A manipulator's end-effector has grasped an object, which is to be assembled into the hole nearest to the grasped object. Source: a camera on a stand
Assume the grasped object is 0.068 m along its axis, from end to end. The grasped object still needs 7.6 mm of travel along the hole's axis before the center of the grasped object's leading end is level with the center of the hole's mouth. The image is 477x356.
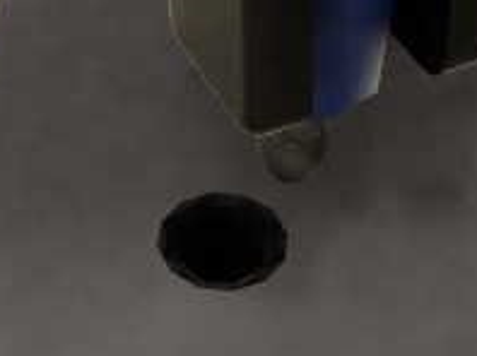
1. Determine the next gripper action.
Swing the object's back end 4 degrees away from the camera, pivoting on its lower end. Shift the object 7.1 mm left and 5.2 mm toward the camera. Then guide it straight in.
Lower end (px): (289, 168)
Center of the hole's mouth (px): (222, 240)
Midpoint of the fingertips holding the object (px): (326, 46)
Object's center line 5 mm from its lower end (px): (293, 140)
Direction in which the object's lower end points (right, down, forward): [-0.01, 0.61, 0.79]
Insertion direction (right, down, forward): [0.01, 0.67, 0.74]
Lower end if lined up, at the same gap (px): (224, 196)
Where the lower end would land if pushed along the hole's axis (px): (285, 211)
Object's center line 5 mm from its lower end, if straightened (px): (292, 137)
